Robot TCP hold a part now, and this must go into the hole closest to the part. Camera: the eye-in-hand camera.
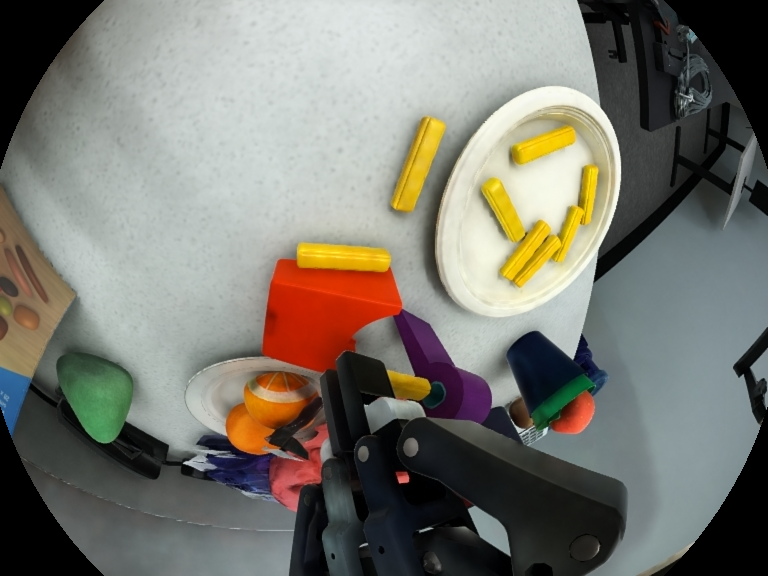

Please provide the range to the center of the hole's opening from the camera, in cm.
16.0 cm

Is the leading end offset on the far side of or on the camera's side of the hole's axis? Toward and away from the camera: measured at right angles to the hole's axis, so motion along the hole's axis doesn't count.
far side

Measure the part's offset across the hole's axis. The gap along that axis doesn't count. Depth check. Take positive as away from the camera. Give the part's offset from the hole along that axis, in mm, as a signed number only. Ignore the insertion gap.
+1.7

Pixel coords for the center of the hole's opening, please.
[433, 395]

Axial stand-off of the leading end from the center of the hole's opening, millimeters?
8.0 mm

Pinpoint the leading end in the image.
[423, 389]

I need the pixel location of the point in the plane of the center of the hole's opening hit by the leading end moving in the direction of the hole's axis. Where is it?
[431, 391]

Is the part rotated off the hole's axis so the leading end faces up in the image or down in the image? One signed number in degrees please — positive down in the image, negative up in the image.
-2

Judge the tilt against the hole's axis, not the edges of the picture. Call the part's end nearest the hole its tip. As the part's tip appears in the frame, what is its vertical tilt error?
Tip tilted up
